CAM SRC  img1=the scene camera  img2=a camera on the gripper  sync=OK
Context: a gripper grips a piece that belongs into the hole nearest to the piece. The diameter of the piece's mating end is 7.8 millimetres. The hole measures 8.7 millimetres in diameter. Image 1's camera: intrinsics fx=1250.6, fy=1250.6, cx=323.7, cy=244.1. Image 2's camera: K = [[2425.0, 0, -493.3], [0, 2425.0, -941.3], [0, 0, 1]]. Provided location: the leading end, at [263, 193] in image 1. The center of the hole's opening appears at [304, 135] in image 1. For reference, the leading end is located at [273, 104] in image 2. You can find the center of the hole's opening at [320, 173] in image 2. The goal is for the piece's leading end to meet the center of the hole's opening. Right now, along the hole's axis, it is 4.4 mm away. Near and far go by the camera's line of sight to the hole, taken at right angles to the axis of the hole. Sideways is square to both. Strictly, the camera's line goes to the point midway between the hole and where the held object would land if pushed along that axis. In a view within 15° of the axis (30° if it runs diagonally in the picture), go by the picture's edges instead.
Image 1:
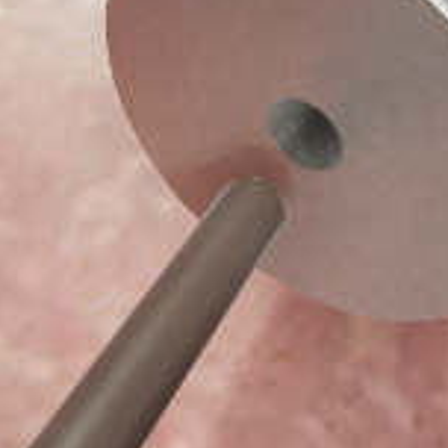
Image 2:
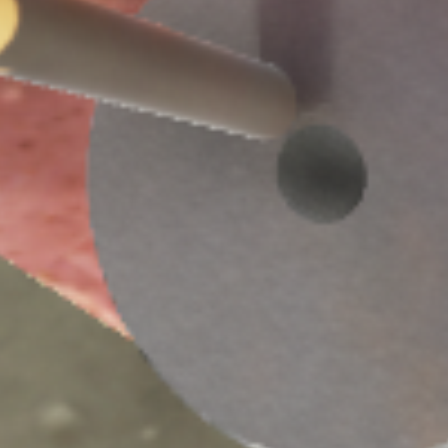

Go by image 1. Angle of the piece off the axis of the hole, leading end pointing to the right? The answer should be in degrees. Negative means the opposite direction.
-5

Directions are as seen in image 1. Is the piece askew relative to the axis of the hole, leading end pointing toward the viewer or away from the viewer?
Away

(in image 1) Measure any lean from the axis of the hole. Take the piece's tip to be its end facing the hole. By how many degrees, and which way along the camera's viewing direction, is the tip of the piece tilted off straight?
4° away from the camera

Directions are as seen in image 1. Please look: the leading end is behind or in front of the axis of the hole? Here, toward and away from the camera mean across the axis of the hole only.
Behind

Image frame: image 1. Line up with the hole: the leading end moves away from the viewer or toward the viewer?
Toward
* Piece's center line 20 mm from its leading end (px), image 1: [164, 334]
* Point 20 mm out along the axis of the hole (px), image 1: [185, 265]
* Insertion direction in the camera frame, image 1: [0.52, -0.63, 0.58]
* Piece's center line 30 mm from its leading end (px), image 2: [108, 53]
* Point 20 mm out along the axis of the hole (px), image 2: [228, 119]
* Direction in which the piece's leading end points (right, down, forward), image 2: [0.68, 0.41, 0.61]
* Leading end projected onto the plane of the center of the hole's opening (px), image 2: [292, 116]
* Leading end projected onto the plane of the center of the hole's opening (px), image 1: [286, 167]
